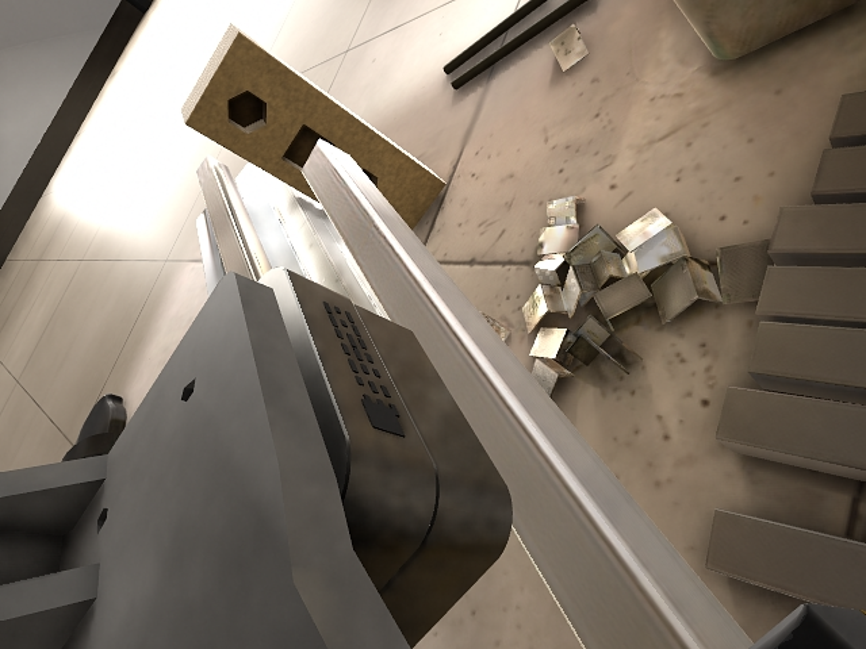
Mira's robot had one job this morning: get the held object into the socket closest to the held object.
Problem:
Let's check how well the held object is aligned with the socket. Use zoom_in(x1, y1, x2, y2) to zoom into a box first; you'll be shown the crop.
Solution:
zoom_in(210, 20, 400, 210)
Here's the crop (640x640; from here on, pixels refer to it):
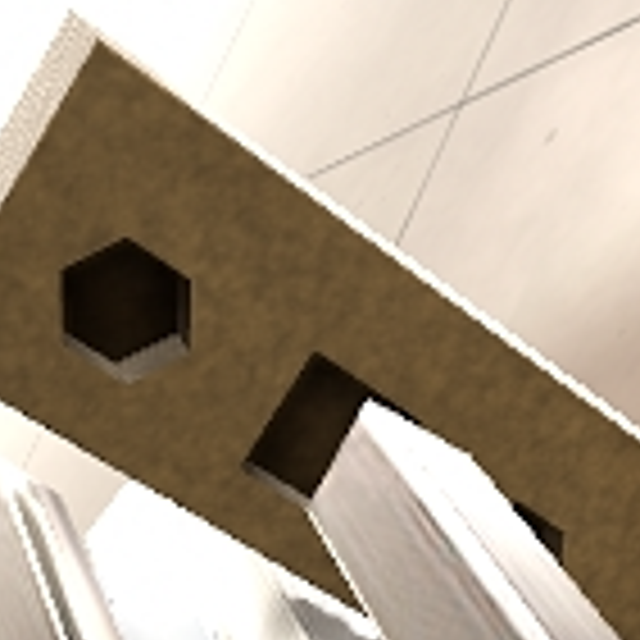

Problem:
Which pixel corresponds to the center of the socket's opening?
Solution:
(332, 445)

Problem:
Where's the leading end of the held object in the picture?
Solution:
(389, 485)

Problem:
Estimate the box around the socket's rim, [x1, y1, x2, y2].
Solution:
[238, 349, 424, 537]

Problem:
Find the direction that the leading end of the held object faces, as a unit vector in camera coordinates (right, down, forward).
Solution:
[-0.37, -0.54, 0.76]

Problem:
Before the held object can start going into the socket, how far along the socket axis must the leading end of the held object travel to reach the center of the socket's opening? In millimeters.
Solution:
54 mm

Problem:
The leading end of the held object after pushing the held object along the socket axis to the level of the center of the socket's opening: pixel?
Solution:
(322, 397)

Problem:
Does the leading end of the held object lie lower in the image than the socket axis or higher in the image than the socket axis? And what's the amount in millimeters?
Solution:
Higher, 10 mm

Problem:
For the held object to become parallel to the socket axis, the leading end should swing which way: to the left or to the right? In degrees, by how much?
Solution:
Left, 1 degree

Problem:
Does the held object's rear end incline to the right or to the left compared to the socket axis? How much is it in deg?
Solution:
Left, 1 degree

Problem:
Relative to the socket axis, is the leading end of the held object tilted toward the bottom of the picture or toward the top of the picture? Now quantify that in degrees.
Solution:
0 degrees
